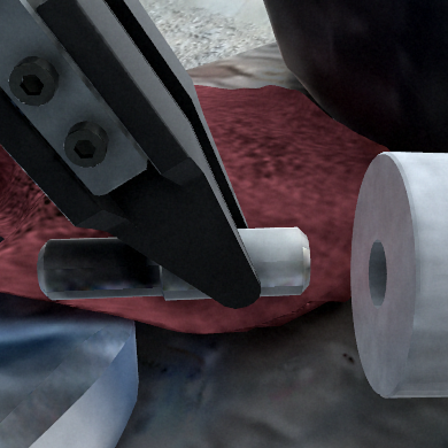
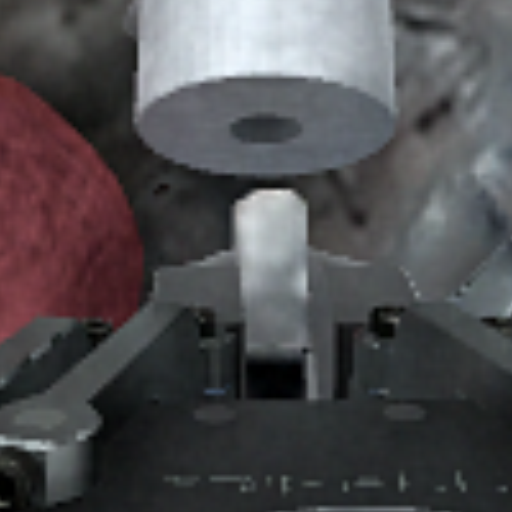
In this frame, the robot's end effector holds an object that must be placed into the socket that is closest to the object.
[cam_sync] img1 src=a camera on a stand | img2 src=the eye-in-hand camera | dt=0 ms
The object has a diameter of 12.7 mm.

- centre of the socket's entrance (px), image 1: (377,273)
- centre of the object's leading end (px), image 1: (306,260)
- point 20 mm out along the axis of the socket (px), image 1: (276,273)
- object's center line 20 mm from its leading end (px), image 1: (201,264)
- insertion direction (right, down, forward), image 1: [0.99, 0.01, 0.11]
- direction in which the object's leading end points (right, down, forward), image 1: [0.99, -0.03, 0.10]
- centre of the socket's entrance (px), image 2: (265,129)
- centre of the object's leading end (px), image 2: (270,197)
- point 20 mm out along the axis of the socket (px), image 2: (266,234)
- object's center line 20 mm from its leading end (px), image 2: (272,310)
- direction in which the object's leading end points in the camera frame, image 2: [-0.01, -0.91, 0.42]
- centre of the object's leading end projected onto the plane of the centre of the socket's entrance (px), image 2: (269,122)
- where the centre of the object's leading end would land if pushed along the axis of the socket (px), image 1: (380,261)
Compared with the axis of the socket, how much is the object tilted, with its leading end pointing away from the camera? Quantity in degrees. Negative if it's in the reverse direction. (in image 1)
-1
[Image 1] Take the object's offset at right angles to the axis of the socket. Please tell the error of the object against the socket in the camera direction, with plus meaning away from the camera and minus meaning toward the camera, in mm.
-2.3 mm
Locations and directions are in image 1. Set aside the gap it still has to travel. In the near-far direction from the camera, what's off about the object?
It's too near the camera.
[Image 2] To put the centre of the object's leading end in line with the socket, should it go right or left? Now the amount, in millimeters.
0.7 mm left
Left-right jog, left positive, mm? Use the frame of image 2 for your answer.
0.7 mm
